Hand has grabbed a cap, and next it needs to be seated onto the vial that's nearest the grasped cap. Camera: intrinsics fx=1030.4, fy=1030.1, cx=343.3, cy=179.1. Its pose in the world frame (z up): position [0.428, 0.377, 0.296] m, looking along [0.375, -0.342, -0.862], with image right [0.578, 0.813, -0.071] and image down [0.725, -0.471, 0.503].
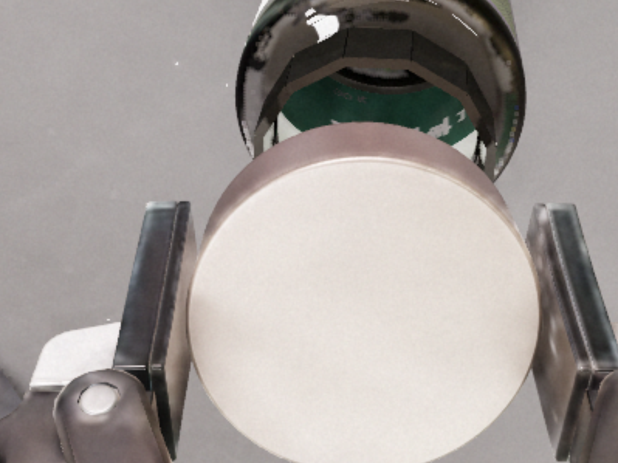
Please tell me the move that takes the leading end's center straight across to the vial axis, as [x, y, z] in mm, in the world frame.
[-1.2, 1.6, 0.0]

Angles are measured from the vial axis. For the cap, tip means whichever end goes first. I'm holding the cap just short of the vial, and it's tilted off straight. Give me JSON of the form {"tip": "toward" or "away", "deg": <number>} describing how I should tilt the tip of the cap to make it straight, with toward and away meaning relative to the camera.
{"tip": "toward", "deg": 10}

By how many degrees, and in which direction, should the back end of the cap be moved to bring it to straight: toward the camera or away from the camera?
10°, away from the camera

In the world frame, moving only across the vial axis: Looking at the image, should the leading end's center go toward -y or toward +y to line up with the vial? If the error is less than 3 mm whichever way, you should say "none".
none

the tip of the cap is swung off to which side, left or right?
left

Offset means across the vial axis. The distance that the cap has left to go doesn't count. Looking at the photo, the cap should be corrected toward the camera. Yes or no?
Yes

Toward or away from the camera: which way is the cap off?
Away from the camera
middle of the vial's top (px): [373, 169]
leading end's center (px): [360, 275]
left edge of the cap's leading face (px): [199, 264]
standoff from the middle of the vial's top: 32.8 mm
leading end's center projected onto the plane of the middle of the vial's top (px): [370, 177]
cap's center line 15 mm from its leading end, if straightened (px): [355, 331]
